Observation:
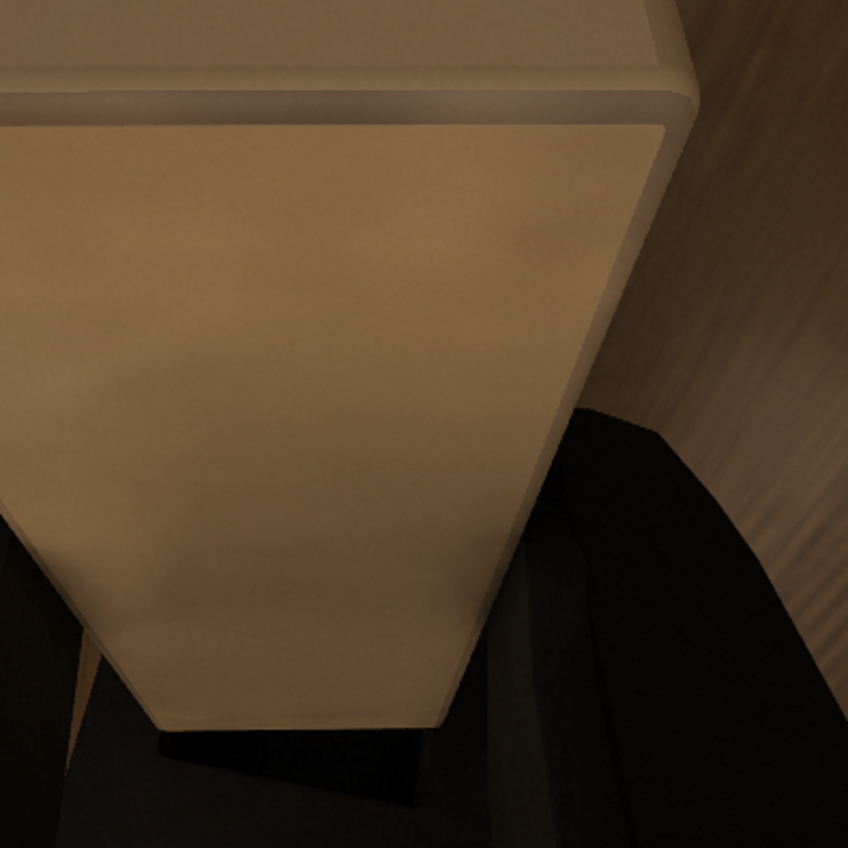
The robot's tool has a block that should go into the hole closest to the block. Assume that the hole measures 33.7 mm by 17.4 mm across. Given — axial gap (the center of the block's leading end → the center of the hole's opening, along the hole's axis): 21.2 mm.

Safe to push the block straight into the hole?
No. Turn the block 11° clockwise, as seen from its tail end. Then push it straight in.
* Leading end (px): (301, 664)
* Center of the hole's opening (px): (302, 709)
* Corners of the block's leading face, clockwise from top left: (167, 603), (435, 600), (443, 730), (157, 734)
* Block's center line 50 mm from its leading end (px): (284, 474)
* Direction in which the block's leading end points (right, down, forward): [-0.02, 0.52, 0.85]
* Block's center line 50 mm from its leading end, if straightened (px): (303, 484)
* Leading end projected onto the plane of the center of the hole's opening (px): (301, 705)
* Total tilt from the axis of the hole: 2°
